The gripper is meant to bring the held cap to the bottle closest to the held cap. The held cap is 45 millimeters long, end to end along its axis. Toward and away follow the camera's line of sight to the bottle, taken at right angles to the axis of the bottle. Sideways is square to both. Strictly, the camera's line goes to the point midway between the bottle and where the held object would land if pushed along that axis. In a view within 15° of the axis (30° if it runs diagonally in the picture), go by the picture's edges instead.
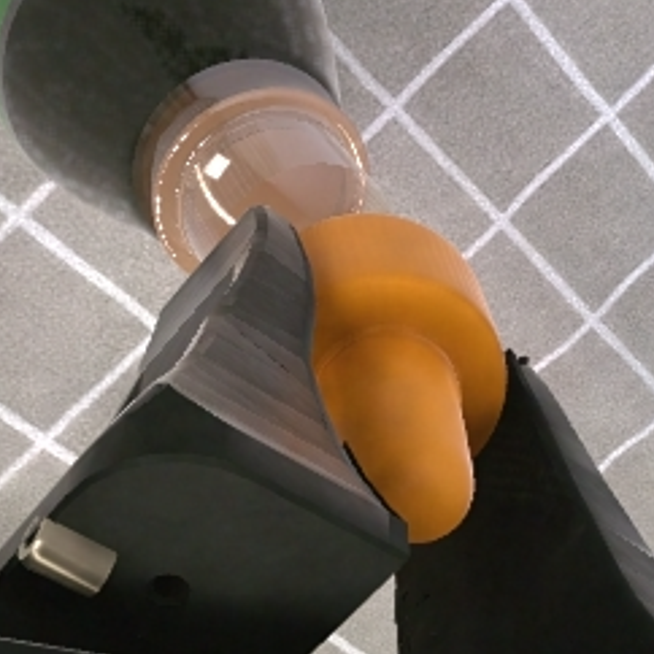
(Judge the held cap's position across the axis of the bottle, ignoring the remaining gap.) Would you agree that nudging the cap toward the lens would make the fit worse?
No
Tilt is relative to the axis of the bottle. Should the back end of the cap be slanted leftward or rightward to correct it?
It should be slanted rightward.
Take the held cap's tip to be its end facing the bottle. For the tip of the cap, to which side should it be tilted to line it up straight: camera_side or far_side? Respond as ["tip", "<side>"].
["tip", "camera_side"]
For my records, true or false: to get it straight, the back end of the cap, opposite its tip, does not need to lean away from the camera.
False
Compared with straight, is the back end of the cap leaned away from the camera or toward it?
Toward the camera
